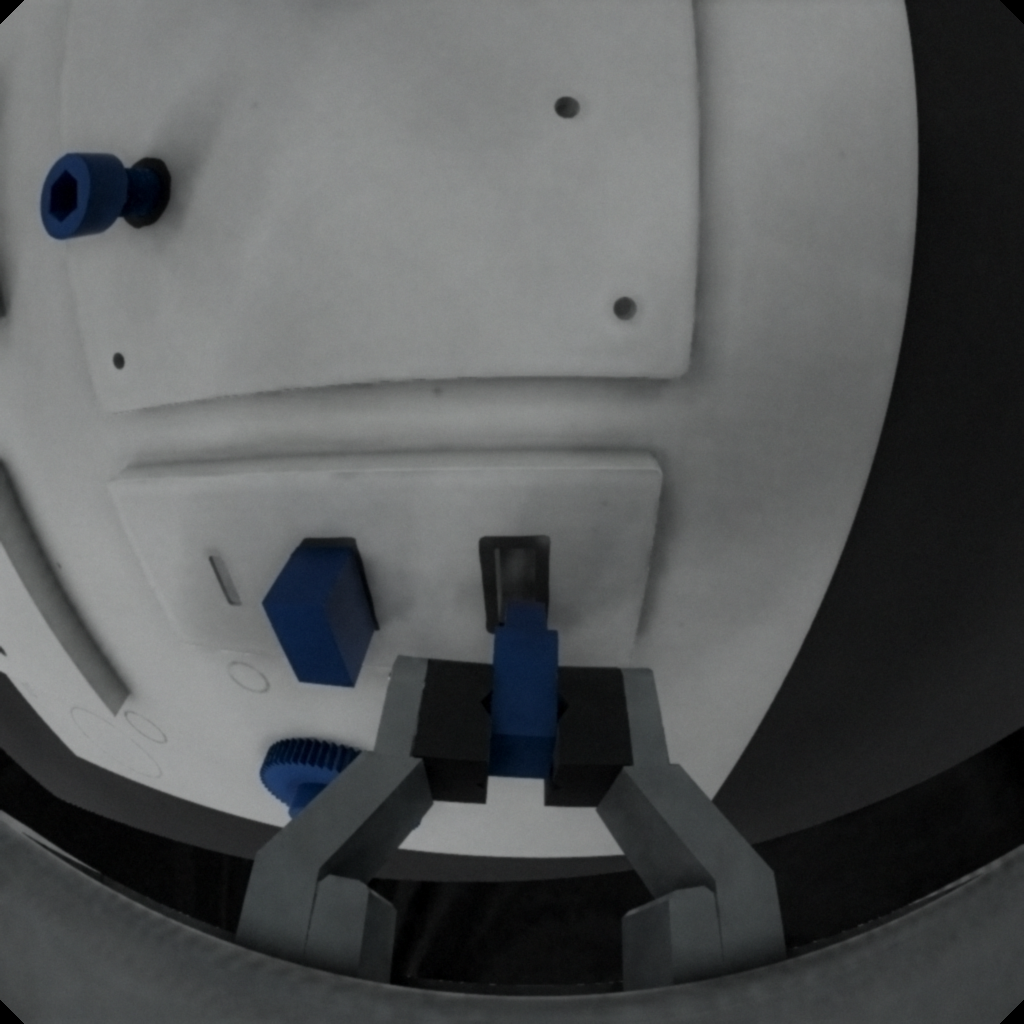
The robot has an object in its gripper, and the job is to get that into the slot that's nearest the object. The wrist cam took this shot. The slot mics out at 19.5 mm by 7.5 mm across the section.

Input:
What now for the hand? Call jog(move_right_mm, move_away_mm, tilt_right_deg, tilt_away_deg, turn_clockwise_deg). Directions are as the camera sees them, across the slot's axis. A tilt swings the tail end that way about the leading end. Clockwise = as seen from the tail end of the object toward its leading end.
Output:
jog(-1.4, -5.3, -1, 9, -5)
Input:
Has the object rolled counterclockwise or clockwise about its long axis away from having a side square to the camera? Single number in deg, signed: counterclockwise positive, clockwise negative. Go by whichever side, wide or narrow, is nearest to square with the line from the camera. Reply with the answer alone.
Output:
-4
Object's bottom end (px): (521, 643)
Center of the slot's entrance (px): (515, 589)
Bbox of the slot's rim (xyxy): [493, 548, 536, 626]
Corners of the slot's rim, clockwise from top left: (493, 548), (536, 548), (535, 626), (498, 626)
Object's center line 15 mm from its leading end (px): (520, 701)
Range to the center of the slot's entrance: 9.2 cm
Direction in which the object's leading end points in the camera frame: [0.02, -0.38, 0.92]
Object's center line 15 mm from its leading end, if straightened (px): (519, 711)
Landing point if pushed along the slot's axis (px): (522, 610)
